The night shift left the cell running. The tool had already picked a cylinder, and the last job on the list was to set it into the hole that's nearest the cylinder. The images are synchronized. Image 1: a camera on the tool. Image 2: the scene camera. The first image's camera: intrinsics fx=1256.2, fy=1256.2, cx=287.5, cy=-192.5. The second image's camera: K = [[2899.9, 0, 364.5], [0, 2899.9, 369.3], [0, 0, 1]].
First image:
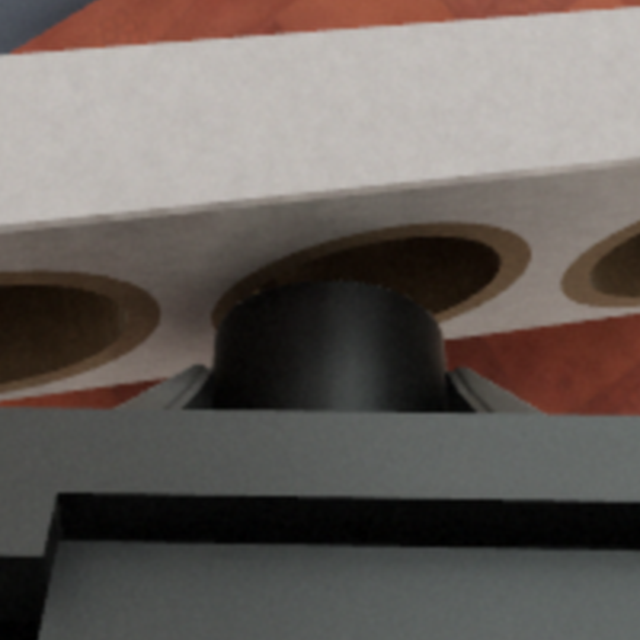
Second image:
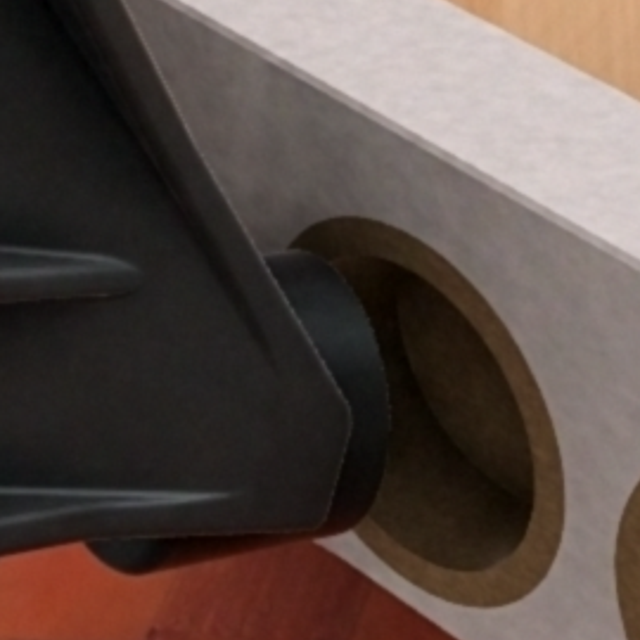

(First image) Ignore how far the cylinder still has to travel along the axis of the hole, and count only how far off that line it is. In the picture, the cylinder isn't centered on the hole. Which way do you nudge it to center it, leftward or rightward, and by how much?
Rightward, 6.8 mm
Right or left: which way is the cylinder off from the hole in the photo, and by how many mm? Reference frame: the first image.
Left, 6.8 mm
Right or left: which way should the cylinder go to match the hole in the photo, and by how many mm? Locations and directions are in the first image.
Right, 6.8 mm
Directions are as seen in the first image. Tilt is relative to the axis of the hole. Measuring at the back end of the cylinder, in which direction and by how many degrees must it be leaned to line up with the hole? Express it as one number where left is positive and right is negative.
-10°
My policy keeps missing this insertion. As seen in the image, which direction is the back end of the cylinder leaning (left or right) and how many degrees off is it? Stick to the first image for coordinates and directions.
Left, 10 degrees
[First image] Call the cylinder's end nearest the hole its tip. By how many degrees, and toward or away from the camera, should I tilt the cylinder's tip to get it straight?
13 degrees, toward the camera.
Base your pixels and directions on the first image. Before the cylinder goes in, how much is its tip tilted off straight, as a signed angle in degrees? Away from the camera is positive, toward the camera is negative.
+13°
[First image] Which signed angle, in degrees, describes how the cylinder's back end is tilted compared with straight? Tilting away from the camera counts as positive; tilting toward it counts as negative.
-13°
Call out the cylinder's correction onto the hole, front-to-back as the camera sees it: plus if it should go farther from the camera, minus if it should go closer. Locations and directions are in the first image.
+3.6 mm
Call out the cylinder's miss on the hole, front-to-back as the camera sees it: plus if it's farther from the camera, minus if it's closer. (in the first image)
-3.6 mm
